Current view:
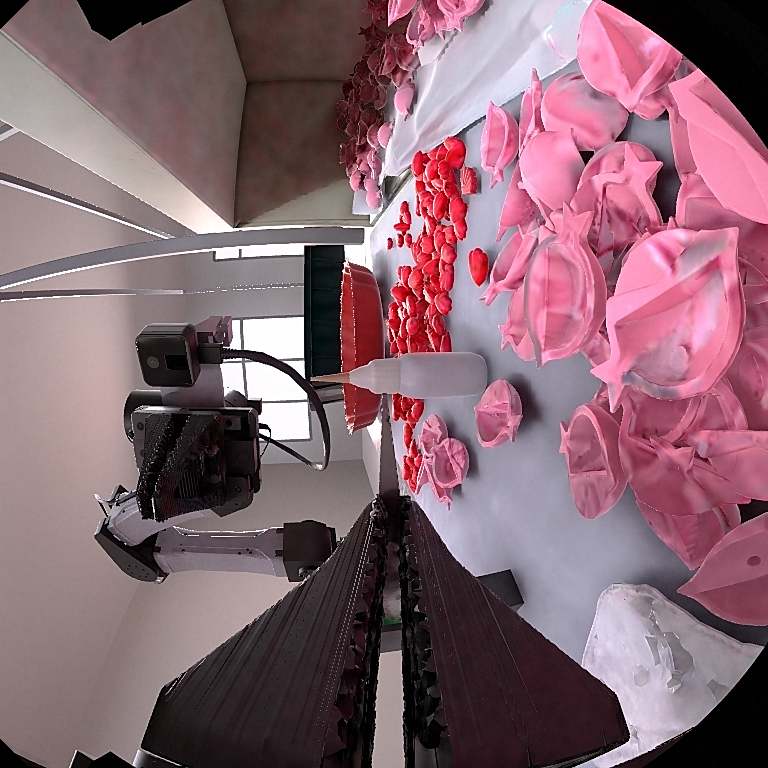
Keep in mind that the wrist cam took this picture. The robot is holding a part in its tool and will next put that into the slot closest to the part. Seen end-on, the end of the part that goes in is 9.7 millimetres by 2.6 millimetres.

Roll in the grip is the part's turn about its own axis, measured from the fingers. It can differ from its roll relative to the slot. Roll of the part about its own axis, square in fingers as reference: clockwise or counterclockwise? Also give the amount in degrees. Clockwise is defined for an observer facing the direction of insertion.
2 degrees counterclockwise
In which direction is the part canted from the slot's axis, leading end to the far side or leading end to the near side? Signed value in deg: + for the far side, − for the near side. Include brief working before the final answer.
Leading end at [395, 618]
50 mm back along its center line: [392, 566]
If it were straight, that would be at [408, 570]
The difference has a component of 0.9 px to the far side
At about 2.52 px/mm, that's 0.9 / 2.52 = 0.4 mm
Its back end leans asin(0.4 / 50) = 0° that way
So: 0
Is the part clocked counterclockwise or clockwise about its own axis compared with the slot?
Clockwise
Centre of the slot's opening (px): [395, 619]
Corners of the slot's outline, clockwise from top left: [383, 617], [406, 614], [407, 621], [384, 624]
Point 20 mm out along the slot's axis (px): [399, 604]
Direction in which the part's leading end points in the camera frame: [0.04, 0.86, 0.51]
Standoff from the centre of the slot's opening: 1.6 mm
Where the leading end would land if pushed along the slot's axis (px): [395, 619]
